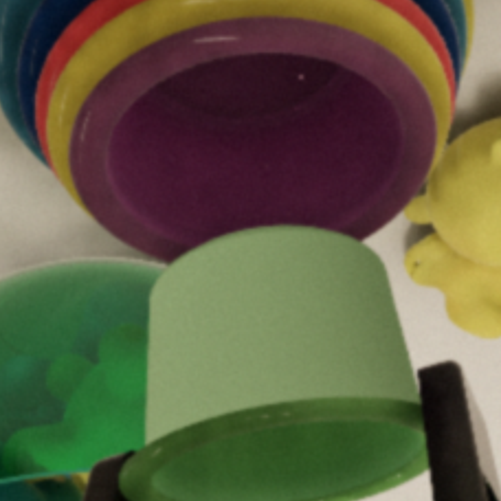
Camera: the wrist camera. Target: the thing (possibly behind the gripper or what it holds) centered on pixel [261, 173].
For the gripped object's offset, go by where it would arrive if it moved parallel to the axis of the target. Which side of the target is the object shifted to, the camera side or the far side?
The far side, 30.1 mm.
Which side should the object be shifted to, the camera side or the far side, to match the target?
The camera side, 30.1 mm.
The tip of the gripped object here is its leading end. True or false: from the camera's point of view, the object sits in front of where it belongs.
False
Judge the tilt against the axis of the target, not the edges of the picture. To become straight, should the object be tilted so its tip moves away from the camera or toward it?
It should be tilted so its tip moves away from the camera.
